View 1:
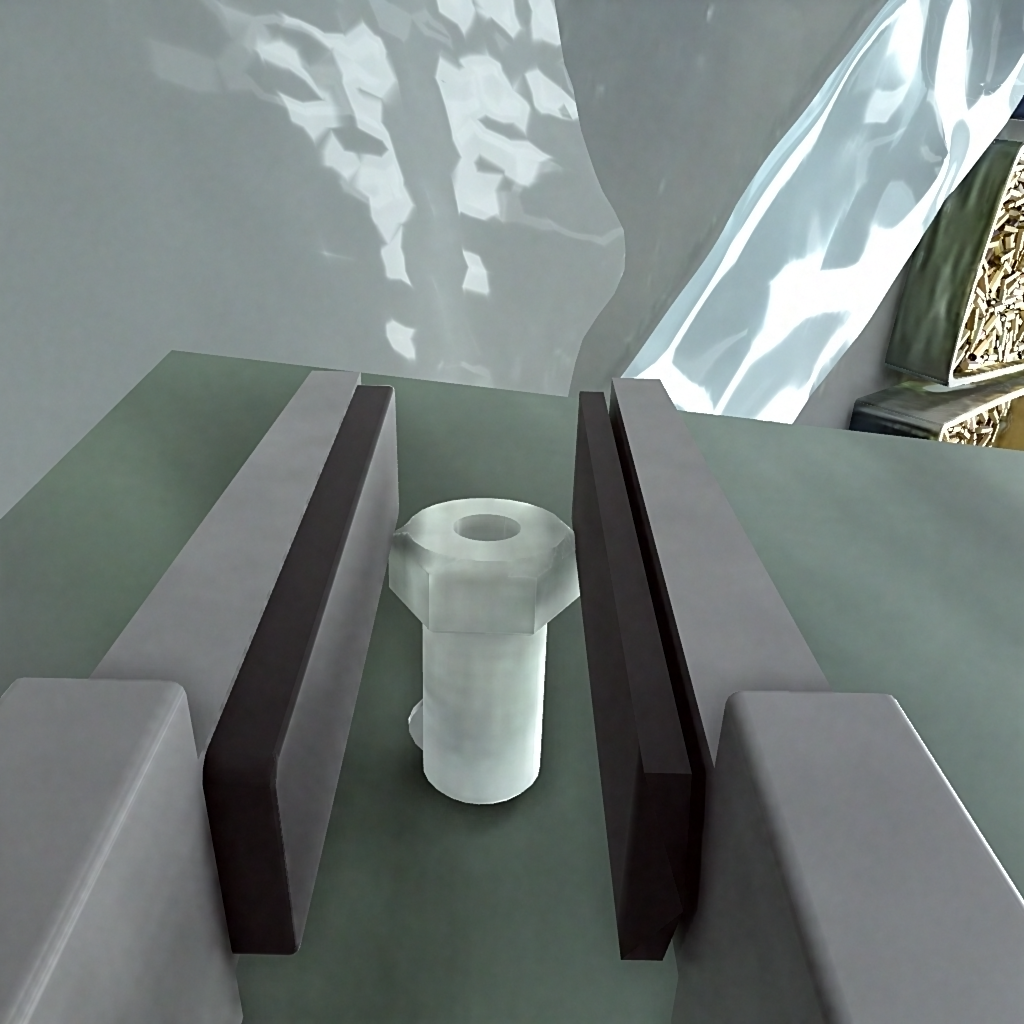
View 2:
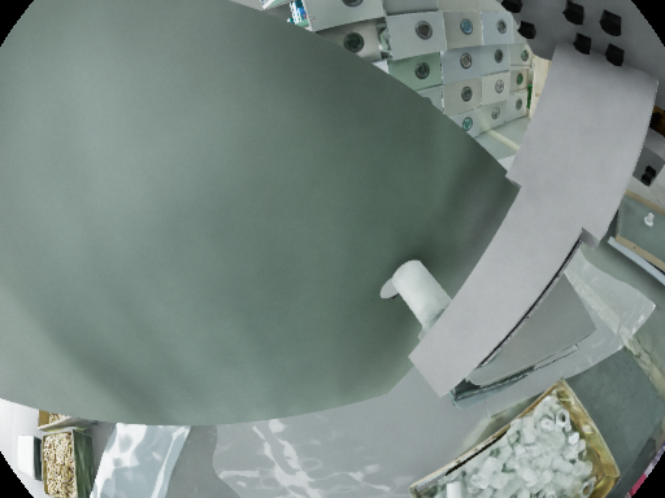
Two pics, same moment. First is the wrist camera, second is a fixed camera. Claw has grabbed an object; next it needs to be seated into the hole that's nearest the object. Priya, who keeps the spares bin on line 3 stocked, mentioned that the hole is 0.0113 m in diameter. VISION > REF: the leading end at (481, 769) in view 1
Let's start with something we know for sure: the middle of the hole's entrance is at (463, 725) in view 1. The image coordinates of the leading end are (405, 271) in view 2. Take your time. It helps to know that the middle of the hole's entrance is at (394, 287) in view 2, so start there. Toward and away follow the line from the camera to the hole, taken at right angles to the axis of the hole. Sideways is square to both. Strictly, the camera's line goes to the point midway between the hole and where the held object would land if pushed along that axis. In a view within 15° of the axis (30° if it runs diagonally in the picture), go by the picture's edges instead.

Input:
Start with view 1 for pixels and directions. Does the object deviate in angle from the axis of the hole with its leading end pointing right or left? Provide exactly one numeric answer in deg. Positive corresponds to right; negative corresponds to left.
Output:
5

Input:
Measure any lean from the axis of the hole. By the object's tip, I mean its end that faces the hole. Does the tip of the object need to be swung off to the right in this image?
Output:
No.

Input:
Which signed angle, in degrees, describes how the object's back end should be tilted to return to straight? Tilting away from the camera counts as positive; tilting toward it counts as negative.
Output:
-7°

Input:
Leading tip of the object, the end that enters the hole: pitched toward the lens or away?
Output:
Toward the lens

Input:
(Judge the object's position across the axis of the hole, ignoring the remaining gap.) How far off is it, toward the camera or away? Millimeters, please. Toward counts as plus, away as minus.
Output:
+8 mm

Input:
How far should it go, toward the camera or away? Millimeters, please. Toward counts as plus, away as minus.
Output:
-8 mm
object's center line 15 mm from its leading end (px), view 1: (484, 630)
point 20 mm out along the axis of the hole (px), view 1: (483, 563)
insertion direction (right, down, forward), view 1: [-0.12, 0.86, 0.49]
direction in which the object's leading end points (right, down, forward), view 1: [-0.03, 0.92, 0.38]
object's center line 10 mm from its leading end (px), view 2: (424, 295)
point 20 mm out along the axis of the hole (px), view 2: (430, 330)
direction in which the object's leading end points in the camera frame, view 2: [-0.41, -0.66, 0.63]
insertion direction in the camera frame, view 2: [-0.39, -0.55, 0.74]
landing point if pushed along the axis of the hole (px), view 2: (402, 267)
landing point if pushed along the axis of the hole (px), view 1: (479, 784)

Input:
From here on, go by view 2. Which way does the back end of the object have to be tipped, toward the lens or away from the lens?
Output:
Toward the lens

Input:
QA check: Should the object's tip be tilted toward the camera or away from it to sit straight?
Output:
The tip should be tilted 8° away from the camera.
